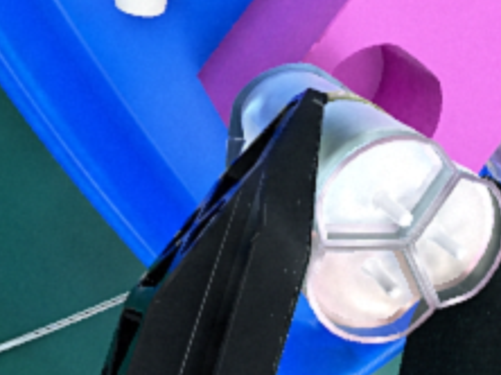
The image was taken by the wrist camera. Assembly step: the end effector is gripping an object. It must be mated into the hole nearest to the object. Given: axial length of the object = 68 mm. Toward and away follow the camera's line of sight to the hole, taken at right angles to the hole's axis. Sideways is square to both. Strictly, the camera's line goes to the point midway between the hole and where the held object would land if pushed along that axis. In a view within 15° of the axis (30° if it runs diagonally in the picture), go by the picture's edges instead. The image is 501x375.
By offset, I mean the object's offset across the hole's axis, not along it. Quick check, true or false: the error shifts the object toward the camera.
True
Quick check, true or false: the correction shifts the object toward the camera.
False
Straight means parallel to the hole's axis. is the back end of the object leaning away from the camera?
no
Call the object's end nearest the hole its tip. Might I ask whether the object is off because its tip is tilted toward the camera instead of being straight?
No
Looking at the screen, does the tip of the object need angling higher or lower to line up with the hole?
Higher
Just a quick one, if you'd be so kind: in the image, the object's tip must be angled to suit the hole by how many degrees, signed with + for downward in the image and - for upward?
-3°
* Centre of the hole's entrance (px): [379, 114]
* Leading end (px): [299, 142]
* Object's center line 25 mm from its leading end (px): [330, 172]
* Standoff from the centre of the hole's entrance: 9.4 mm
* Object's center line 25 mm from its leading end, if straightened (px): [339, 188]
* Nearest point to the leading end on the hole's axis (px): [395, 126]
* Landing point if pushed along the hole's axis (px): [286, 127]
